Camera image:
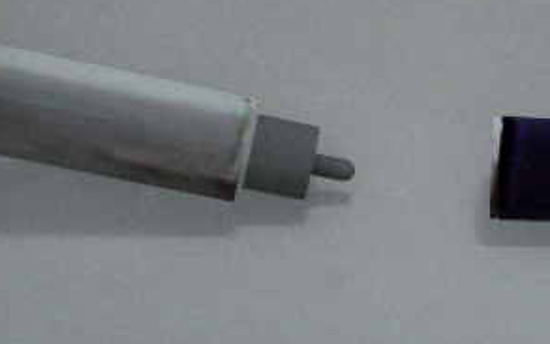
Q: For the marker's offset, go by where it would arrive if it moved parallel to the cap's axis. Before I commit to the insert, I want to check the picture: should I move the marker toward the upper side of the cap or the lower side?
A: Move it toward the upper side in the picture.

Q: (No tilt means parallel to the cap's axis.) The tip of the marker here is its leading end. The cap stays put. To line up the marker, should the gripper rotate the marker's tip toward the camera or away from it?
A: Rotate the tip 11.4° toward the camera.

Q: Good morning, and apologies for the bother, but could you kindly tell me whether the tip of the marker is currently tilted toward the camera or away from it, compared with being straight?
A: Away

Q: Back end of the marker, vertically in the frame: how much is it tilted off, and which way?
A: 9.2°, up
